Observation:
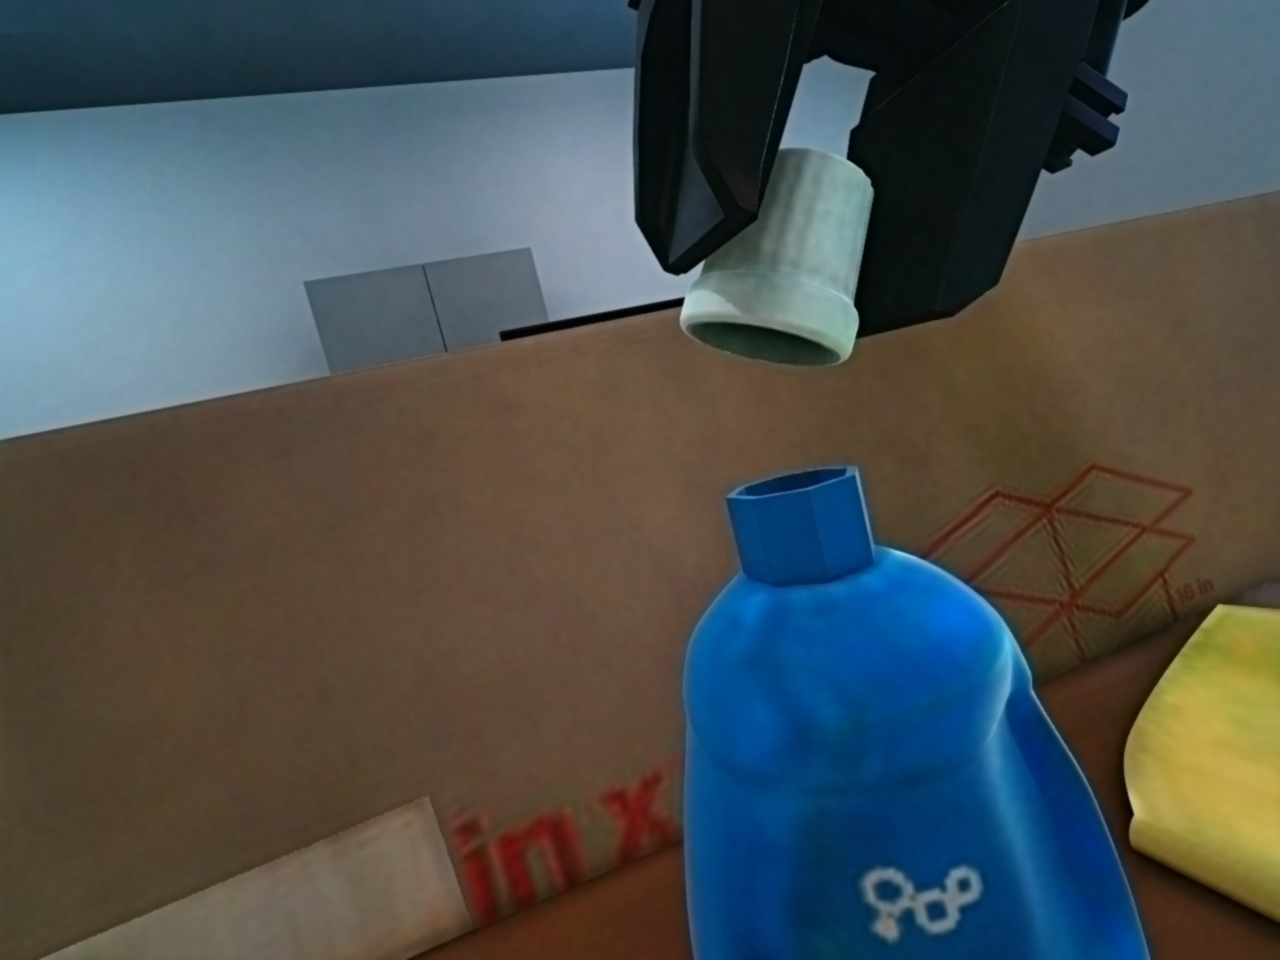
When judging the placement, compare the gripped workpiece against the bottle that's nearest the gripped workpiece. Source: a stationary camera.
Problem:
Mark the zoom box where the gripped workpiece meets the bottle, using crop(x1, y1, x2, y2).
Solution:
crop(580, 80, 1040, 540)
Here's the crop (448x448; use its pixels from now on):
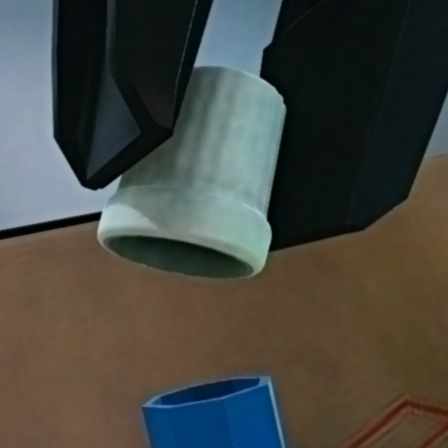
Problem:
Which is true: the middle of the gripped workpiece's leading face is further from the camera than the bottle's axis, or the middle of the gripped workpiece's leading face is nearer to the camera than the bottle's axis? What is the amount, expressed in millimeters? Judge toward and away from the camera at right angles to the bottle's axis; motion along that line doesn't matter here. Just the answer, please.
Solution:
0.1 mm further
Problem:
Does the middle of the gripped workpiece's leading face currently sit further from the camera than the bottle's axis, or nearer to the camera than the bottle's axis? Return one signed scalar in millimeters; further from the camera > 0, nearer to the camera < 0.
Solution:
0.1
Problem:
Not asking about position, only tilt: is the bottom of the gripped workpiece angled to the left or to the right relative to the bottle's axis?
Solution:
left
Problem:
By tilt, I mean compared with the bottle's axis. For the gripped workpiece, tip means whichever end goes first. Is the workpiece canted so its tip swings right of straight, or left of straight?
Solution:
Left
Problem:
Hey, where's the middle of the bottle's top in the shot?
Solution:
(205,391)
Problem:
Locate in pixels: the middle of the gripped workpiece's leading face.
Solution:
(175,258)
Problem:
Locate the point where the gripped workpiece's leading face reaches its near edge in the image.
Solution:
(175,236)
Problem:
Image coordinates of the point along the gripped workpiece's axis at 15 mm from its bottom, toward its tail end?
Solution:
(200,162)
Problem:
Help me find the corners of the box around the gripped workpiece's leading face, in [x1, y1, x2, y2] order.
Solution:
[95, 232, 262, 280]
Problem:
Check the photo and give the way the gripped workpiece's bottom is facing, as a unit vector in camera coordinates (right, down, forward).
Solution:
[-0.23, 0.97, 0.10]
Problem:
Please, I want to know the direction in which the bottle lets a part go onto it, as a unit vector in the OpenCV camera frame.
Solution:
[0.24, 0.97, 0.08]
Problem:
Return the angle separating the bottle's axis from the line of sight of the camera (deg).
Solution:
81
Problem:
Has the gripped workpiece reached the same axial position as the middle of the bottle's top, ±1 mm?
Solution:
no
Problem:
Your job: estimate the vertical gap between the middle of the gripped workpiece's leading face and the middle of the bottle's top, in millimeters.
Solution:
21.5
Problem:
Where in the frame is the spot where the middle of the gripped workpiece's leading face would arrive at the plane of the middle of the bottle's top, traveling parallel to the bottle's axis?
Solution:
(205,391)
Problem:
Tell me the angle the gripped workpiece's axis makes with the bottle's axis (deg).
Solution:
27
